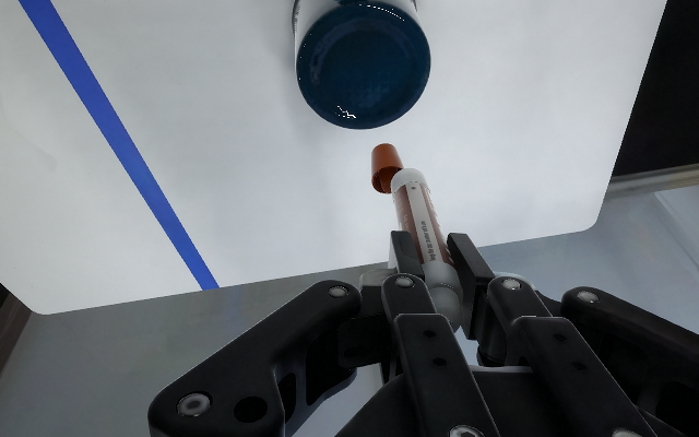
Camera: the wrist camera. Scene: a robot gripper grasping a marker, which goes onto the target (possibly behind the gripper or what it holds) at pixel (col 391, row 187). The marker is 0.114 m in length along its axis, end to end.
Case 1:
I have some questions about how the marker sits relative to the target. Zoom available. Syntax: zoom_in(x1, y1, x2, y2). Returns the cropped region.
zoom_in(350, 120, 460, 230)
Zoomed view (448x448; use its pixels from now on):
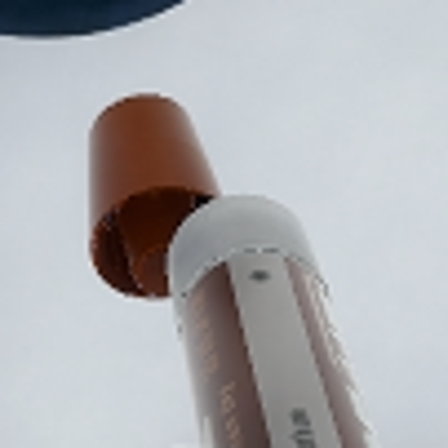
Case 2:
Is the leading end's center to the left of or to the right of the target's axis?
Right
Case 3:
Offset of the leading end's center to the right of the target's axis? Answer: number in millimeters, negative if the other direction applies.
9
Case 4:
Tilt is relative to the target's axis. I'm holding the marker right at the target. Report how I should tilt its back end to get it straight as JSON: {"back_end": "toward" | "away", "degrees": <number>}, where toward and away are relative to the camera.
{"back_end": "away", "degrees": 16}
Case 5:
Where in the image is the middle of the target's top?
(168, 273)
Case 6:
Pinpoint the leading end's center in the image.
(239, 260)
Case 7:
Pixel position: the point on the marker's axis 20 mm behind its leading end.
(258, 333)
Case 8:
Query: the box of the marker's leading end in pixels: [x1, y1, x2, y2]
[166, 193, 312, 325]
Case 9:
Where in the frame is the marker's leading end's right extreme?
(311, 244)
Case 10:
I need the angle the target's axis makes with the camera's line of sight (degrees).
41
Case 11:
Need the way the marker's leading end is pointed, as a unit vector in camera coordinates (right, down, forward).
[0.01, -0.48, 0.88]
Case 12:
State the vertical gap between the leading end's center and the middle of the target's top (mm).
2
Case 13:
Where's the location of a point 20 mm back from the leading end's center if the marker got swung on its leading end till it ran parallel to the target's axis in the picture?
(267, 371)
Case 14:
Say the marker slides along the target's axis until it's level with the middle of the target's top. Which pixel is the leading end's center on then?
(236, 248)
